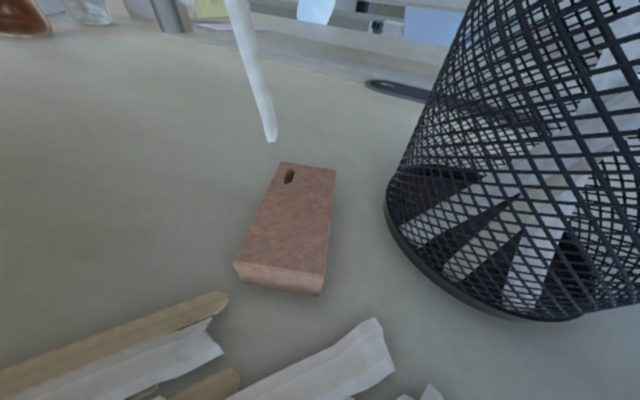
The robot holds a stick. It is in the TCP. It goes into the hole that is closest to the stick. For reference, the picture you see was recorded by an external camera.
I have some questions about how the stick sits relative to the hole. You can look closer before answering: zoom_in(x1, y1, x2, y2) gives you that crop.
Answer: zoom_in(130, 0, 410, 280)
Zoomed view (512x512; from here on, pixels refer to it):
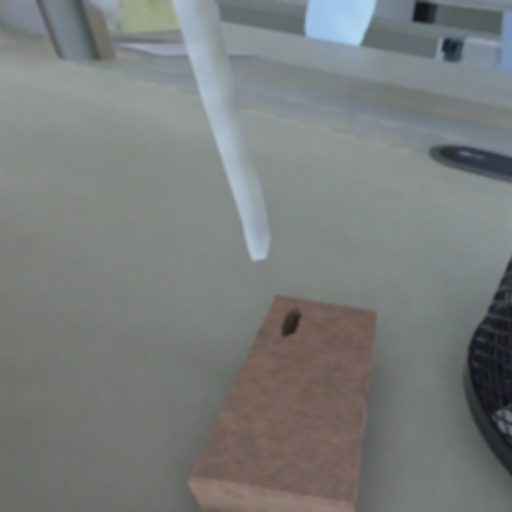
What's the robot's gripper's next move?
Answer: Swing the stick's back end 10 deg to the right, pivoting on its bottom. Move the stick 4.8 mm to the right. Then guide it straight in.
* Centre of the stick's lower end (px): (264,249)
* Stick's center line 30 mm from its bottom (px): (204,40)
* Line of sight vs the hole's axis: 50 deg
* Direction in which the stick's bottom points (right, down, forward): [0.08, 0.66, 0.75]
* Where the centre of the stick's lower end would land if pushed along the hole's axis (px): (270,322)
